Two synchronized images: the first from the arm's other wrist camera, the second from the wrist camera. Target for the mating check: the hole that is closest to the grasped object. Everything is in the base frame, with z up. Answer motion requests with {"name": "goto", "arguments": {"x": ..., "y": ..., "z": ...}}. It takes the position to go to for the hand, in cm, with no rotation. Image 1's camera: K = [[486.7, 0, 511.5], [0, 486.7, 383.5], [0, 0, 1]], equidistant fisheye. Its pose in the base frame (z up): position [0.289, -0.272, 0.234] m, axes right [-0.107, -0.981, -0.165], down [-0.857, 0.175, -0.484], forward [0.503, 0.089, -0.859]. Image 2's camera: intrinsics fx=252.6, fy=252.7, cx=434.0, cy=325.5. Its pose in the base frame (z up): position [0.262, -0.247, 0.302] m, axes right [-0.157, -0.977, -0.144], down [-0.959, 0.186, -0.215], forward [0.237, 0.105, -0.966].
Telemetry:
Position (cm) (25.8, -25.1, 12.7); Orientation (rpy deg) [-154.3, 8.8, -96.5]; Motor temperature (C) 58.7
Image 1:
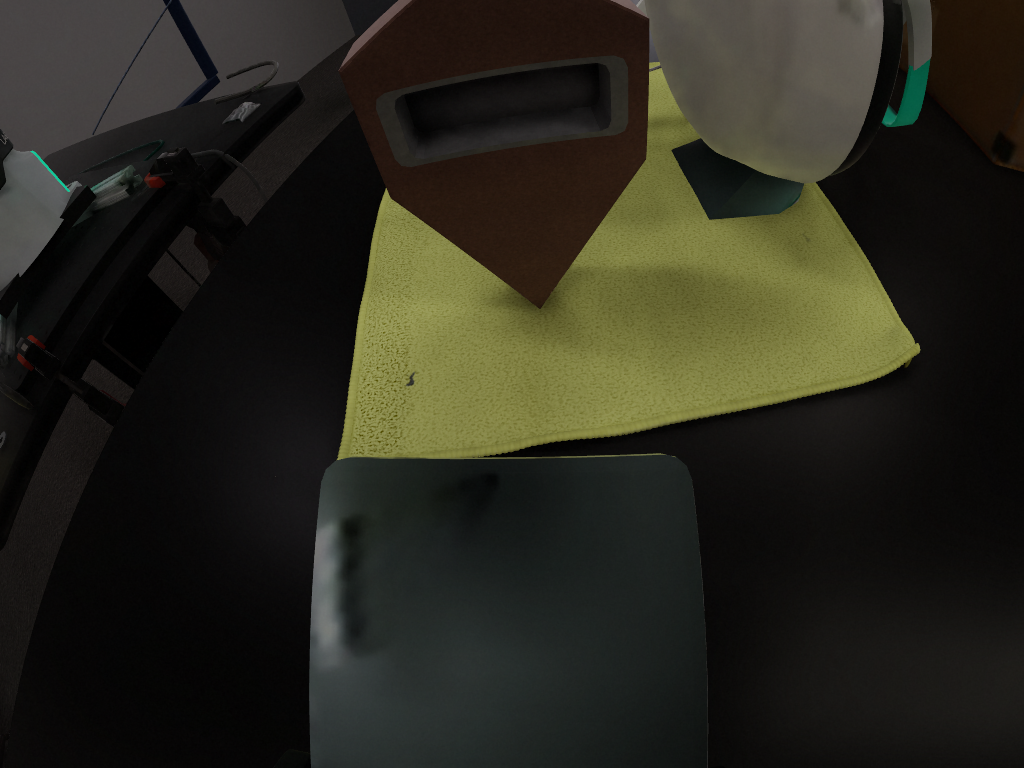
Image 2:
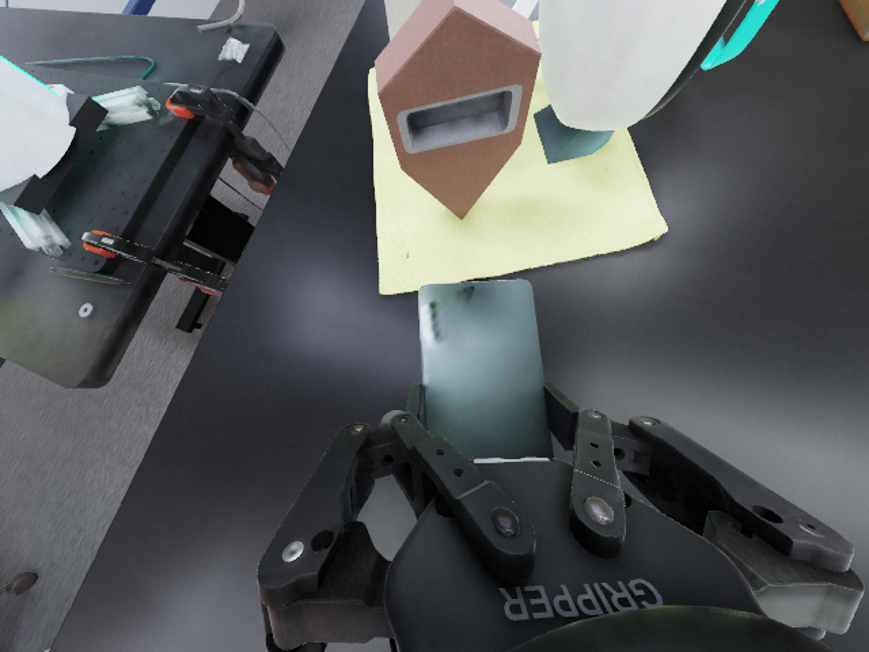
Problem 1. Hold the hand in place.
{"name": "goto", "arguments": {"x": 25.8, "y": -25.1, "z": 12.7}}
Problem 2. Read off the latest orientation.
[-154.3, 8.8, -96.5]
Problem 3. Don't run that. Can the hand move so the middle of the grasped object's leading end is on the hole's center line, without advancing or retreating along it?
{"name": "goto", "arguments": {"x": 25.8, "y": -26.1, "z": 13.6}}
